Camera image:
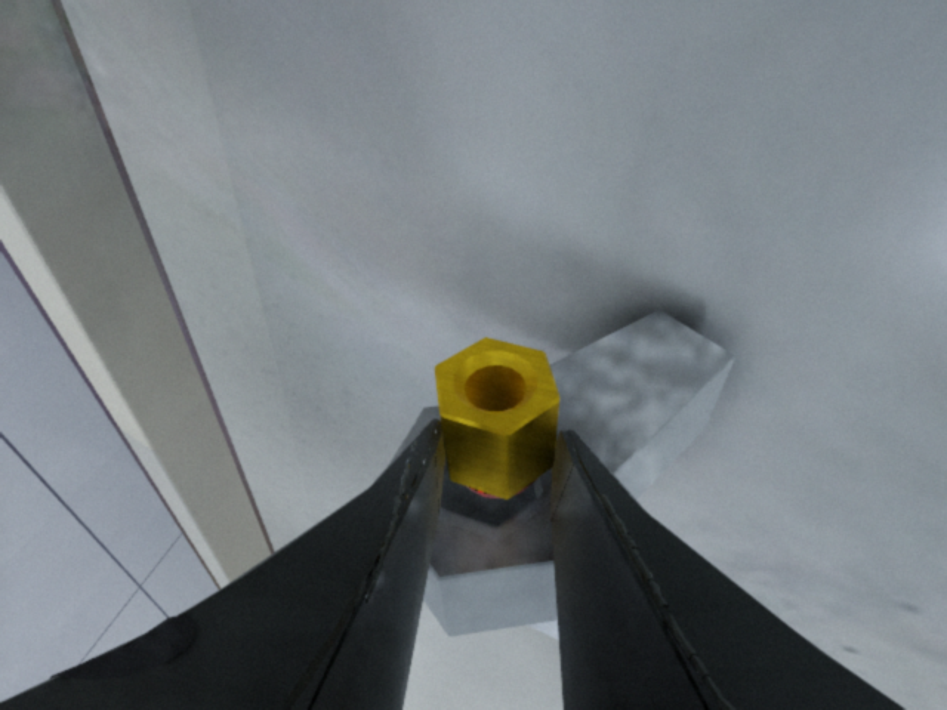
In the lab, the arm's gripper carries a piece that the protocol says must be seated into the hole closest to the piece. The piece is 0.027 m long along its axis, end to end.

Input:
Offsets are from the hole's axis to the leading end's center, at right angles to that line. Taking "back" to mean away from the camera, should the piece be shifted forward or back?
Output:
back

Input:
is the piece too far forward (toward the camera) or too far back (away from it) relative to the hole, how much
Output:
too far forward, 1.9 mm
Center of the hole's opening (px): [486, 474]
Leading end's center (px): [497, 462]
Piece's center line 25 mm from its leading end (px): [495, 387]
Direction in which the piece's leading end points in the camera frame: [0.05, 0.71, 0.71]
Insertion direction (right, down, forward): [0.03, 0.72, 0.70]
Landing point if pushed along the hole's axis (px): [497, 480]
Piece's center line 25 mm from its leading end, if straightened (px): [497, 386]
